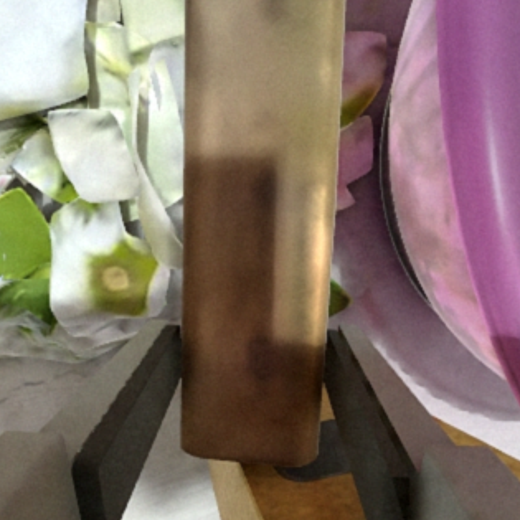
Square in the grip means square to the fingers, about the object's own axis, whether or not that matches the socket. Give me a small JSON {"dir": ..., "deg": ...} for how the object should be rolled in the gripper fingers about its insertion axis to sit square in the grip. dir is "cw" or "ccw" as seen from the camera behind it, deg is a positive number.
{"dir": "ccw", "deg": 7}

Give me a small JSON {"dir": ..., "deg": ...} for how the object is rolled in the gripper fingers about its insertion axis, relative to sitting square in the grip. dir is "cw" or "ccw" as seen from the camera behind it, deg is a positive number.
{"dir": "cw", "deg": 7}

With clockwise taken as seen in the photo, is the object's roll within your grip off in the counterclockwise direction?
No

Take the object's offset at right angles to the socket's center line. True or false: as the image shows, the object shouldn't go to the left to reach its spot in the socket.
True

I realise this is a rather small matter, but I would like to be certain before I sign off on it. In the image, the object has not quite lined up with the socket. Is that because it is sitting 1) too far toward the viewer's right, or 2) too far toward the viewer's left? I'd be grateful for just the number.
2

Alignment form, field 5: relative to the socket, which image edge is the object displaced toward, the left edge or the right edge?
Left edge

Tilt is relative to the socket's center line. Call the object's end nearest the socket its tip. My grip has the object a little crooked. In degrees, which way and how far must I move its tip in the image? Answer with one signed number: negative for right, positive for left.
-7°

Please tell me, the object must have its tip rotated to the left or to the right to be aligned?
To the right.

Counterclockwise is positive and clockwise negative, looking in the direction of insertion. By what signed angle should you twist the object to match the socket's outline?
+22°
